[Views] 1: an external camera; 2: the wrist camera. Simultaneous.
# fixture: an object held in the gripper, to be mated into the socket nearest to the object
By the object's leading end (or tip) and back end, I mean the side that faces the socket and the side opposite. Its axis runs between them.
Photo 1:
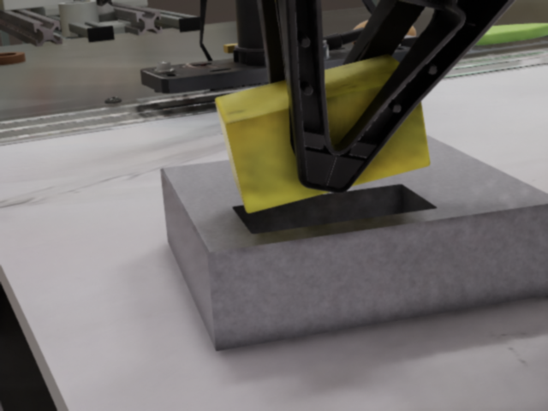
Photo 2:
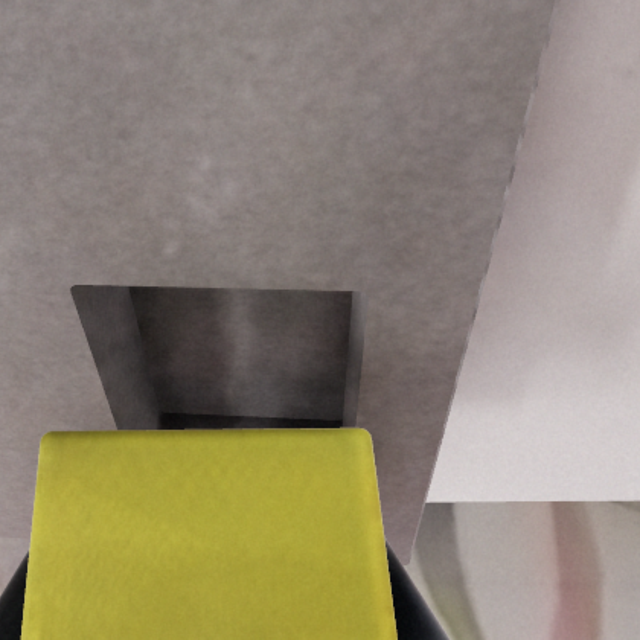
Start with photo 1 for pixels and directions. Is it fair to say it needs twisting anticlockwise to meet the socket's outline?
Yes

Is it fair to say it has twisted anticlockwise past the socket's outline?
No

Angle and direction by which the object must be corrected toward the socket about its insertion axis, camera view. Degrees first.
5° counterclockwise

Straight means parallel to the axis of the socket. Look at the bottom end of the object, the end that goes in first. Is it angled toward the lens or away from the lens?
away

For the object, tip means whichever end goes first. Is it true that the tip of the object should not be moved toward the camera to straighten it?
No

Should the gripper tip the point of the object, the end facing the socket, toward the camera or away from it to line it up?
Toward the camera

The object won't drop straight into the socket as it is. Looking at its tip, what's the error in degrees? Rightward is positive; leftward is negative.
+8°

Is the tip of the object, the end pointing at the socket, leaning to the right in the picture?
Yes

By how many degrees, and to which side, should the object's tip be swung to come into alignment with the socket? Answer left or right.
8 degrees, left

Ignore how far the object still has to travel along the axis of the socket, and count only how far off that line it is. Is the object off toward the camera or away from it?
away

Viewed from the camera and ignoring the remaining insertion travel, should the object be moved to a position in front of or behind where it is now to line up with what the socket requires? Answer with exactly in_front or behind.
in_front
